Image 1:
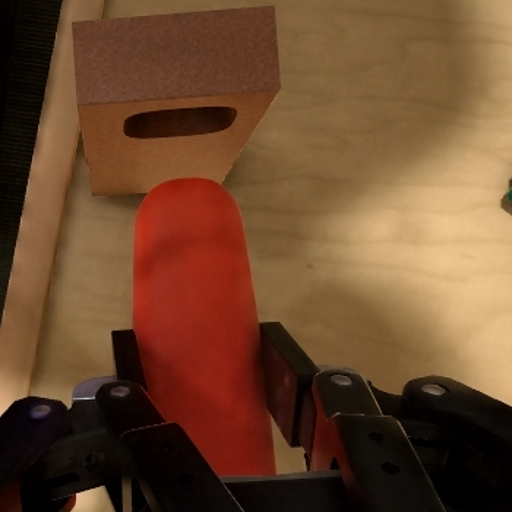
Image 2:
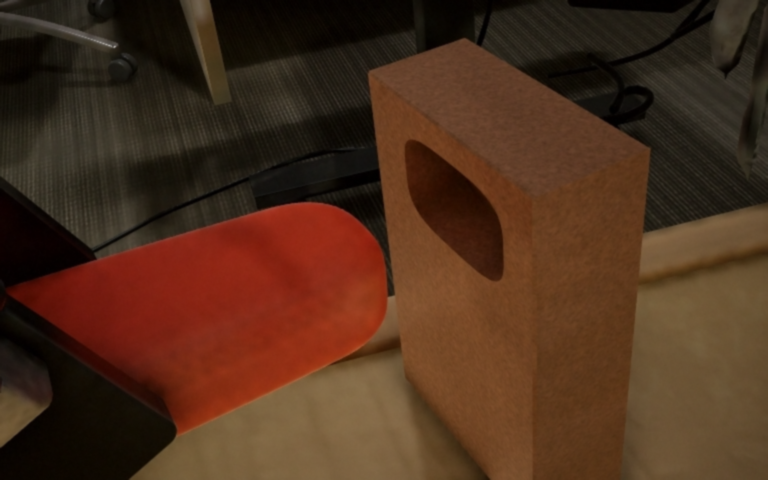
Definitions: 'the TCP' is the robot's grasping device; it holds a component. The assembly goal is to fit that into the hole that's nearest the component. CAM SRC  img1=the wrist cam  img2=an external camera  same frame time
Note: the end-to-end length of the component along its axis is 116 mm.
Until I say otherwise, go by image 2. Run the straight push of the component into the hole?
Not yet. Tilt the component's tail end 2.4 degrees down in the image, pivoting on its leading end. Move the component 2.4 mm up in the image and 1.4 mm towards the camera. Then push it straight in.
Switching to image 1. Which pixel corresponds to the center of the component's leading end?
[183, 182]
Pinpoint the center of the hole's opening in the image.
[179, 123]
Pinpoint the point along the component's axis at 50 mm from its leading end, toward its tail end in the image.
[194, 337]
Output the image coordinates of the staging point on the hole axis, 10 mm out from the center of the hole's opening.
[181, 154]
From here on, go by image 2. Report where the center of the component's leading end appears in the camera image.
[372, 254]
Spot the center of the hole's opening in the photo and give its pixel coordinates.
[451, 208]
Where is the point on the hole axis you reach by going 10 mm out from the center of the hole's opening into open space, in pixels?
[407, 226]
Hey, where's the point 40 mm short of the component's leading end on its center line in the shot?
[172, 329]
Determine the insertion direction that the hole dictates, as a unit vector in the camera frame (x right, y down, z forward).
[0.87, -0.36, 0.34]
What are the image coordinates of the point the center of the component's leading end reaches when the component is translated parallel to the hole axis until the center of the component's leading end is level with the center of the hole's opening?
[453, 220]
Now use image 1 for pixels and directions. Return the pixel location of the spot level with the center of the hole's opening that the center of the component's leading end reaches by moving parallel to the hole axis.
[179, 126]
